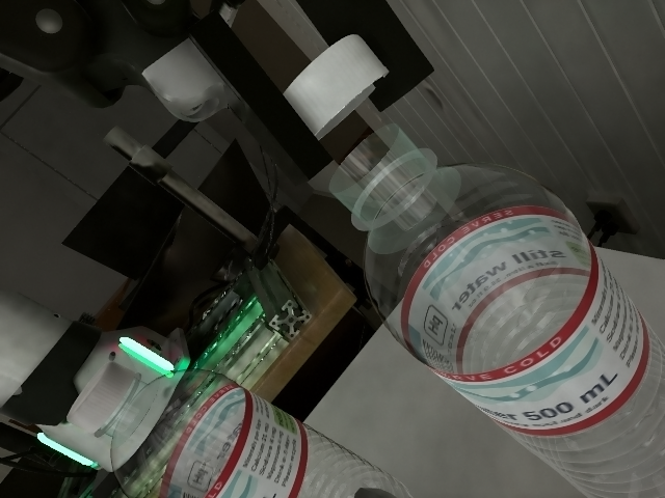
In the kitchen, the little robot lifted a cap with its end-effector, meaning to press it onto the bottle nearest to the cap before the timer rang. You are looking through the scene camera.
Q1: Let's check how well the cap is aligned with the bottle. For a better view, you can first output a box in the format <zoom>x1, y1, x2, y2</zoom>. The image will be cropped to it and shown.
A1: <zoom>220, 50, 520, 350</zoom>
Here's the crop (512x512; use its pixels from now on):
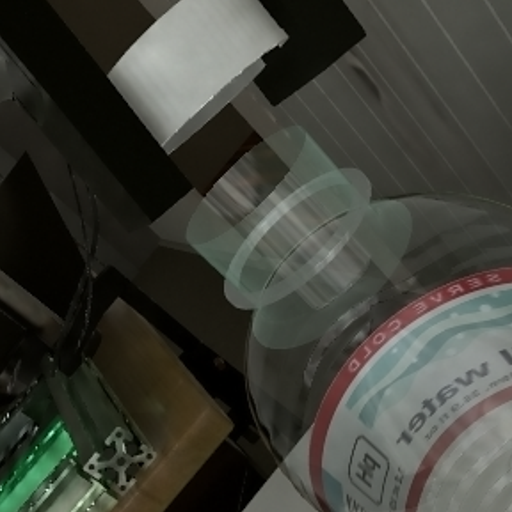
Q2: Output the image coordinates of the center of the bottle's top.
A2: [289, 234]
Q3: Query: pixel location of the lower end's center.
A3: [212, 108]
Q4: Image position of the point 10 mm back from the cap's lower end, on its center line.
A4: [166, 51]
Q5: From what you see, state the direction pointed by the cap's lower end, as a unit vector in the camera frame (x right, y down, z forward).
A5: [0.65, 0.74, 0.16]
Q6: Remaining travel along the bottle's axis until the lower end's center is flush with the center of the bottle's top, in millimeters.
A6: 22.3 mm
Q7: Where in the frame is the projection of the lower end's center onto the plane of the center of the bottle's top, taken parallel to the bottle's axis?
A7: [309, 214]
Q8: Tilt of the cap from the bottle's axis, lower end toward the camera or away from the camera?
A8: Toward
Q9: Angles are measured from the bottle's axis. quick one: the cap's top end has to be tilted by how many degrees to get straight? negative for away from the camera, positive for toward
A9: +15.1°
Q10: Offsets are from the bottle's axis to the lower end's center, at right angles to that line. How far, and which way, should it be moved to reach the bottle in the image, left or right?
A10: 4.3 mm left
